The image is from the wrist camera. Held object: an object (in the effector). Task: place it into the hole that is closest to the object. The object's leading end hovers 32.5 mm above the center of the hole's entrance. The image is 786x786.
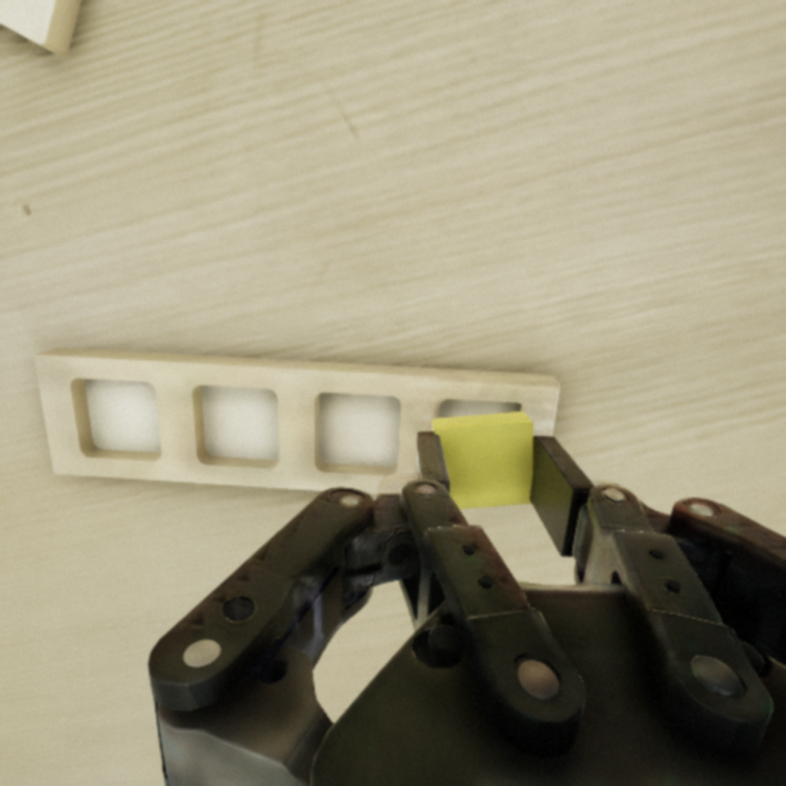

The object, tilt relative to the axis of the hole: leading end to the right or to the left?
Left
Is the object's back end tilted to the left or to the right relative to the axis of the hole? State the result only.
Right
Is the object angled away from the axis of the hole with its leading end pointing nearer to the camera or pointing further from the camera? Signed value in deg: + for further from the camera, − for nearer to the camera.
1.3
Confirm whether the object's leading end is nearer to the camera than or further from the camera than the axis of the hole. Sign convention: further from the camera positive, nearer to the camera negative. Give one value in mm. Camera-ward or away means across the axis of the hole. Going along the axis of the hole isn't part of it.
-9.9
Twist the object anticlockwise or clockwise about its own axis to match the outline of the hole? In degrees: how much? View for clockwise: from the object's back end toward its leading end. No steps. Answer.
Clockwise, 7.0°
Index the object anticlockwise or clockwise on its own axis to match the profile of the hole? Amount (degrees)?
Clockwise, 7.0°
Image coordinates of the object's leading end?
(479, 454)
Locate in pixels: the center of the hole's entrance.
(479, 442)
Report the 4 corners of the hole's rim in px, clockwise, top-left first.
(439, 398), (527, 403), (516, 484), (432, 478)
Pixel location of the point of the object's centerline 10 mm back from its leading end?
(485, 466)
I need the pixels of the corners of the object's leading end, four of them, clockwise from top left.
(431, 417), (524, 410), (525, 490), (435, 497)
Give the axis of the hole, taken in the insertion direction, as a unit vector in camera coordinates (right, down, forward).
[0.04, -0.30, 0.95]
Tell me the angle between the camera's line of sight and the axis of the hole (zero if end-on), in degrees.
24.0°
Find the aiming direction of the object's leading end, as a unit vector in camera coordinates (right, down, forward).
[-0.03, -0.25, 0.97]
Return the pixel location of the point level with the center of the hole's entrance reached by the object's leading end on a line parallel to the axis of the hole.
(469, 421)
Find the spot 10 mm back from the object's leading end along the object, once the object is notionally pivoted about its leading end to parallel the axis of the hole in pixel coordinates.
(482, 467)
